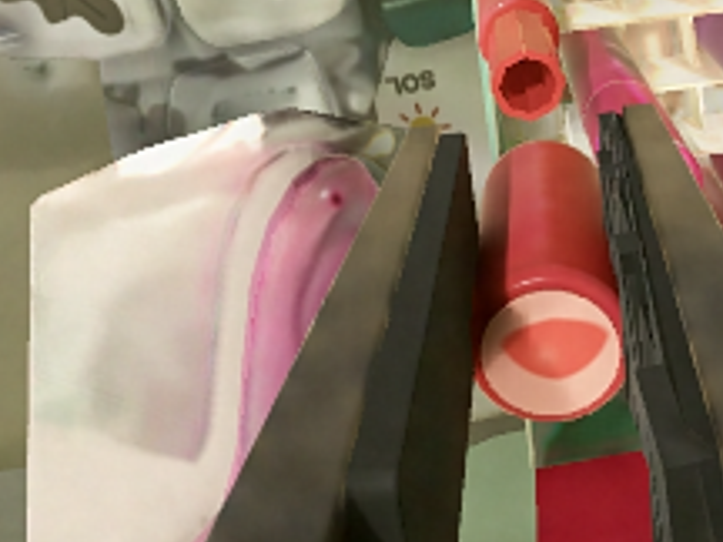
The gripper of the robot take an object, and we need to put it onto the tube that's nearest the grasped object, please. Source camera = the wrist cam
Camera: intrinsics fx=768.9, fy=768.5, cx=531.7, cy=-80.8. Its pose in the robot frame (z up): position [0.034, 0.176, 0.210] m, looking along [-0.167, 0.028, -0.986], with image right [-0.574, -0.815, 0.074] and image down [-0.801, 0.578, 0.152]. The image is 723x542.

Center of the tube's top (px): [528, 85]
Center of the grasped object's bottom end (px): [544, 196]
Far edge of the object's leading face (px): [554, 251]
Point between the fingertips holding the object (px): [540, 197]
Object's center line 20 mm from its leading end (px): [548, 288]
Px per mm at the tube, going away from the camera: 5.6
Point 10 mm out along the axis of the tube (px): [532, 108]
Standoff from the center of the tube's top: 26.4 mm
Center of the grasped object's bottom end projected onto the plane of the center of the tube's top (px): [530, 118]
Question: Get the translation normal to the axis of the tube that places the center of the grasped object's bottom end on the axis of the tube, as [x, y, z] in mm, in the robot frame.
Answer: [5.1, -3.1, 0.0]
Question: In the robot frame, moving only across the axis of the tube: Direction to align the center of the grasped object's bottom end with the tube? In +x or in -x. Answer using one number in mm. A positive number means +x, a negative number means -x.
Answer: 5.1
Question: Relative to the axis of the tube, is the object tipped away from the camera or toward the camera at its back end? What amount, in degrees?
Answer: 0°
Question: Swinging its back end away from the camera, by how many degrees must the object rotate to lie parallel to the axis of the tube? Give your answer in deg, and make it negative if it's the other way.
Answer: 0
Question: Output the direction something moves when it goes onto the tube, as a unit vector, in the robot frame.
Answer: [0.00, 0.00, -1.00]
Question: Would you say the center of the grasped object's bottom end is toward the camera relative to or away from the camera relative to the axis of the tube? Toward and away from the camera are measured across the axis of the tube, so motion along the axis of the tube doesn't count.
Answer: Away
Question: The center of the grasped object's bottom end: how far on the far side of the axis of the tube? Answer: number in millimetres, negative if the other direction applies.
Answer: 5.9
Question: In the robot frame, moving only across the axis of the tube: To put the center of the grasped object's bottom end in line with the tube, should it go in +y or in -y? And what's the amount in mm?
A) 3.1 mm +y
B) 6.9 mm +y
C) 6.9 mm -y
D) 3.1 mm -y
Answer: D
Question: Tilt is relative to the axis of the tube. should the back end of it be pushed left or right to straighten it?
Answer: right
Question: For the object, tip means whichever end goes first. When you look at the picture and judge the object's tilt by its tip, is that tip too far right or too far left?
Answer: The tip is too far right.
